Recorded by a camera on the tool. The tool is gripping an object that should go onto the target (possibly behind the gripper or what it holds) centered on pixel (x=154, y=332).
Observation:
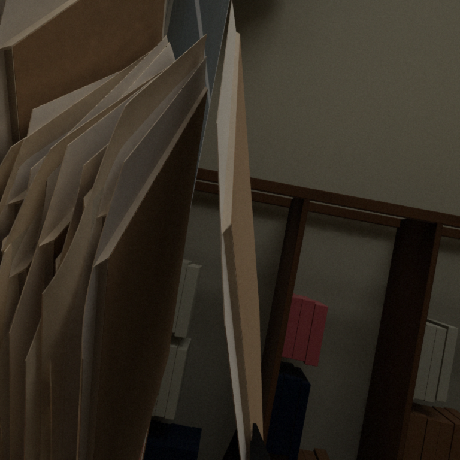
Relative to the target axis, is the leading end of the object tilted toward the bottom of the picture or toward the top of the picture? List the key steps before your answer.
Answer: Leading end at (246, 289)
10 mm back along its center line: (268, 287)
If it were straight, that would be at (268, 293)
The difference has a component of 5.1 px toward the top of the picture
At about 2.26 px/mm, that's 5.1 / 2.26 = 2.3 mm
Its rear end leans asin(2.3 / 10) = 13° that way, so its leading end points toward the bottom of the picture
Answer: down
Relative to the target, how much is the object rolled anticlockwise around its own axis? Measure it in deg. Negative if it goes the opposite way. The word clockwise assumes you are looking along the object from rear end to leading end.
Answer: 6
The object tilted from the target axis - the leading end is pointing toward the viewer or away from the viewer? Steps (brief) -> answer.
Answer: If it were straight, the object would be seen about 93° from end-on
It's seen about 88° from end-on
Its rear end leans 93 - 88 = 5° toward the viewer, so its leading end points away from the viewer
Answer: away
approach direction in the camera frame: [-0.98, -0.18, 0.00]
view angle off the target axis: 84°
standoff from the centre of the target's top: 36.6 mm
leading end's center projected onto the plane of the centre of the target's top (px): (165, 273)
